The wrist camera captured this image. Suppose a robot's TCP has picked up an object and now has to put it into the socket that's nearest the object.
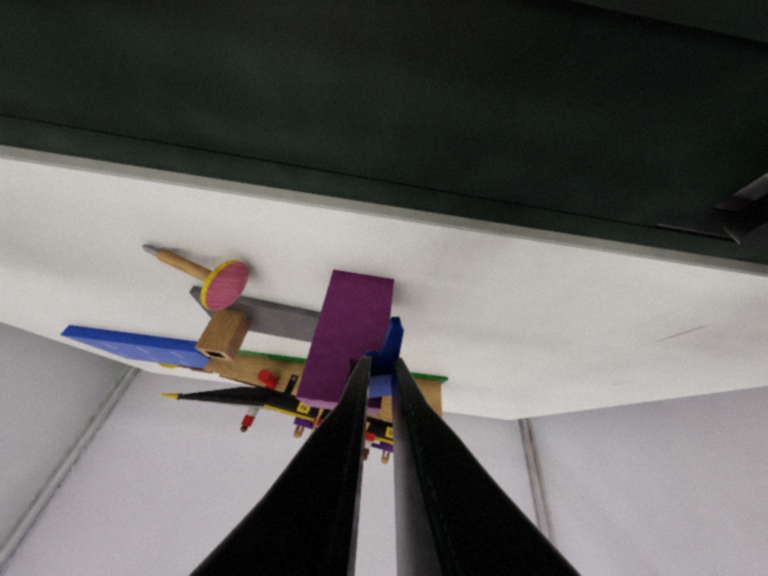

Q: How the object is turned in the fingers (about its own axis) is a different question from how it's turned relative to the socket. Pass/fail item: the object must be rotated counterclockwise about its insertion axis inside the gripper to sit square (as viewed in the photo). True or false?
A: False
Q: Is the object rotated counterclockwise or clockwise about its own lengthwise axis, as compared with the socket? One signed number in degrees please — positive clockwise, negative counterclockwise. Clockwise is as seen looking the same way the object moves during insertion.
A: -13
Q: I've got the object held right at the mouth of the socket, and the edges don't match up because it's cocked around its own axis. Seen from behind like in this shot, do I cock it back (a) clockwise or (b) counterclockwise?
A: a
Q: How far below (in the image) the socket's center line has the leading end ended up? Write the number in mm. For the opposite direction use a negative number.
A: 8.3
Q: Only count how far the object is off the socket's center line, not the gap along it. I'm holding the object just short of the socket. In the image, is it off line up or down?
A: down
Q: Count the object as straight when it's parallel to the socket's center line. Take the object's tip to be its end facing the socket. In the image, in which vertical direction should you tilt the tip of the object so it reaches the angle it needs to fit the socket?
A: Up
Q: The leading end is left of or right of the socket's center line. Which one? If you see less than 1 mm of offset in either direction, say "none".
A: Right
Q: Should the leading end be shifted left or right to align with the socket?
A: Left
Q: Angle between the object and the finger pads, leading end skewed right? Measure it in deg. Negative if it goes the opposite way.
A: 0
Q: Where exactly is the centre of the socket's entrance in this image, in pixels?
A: (361, 373)
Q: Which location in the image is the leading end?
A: (379, 385)
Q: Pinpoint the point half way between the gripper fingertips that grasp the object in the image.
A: (382, 350)
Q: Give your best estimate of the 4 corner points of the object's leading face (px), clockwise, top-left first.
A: (365, 375), (391, 372), (394, 395), (367, 398)
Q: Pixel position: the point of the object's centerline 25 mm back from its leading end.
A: (381, 364)
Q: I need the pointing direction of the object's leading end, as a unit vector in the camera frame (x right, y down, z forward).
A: [-0.04, 0.69, 0.73]
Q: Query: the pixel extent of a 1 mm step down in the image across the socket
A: 1.8
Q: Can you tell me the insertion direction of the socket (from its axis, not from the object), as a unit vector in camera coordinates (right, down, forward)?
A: [-0.12, 0.55, 0.83]
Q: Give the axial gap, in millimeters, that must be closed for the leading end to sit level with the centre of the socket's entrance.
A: Hard to tell when looking along the axis: about 0 to 16 mm. A look from the side would help.
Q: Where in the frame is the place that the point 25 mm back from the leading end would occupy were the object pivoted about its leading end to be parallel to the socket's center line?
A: (385, 373)
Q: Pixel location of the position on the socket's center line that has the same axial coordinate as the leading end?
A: (362, 368)
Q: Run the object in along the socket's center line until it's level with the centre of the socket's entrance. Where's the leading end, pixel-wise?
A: (378, 388)
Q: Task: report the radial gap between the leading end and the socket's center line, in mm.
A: 12.6
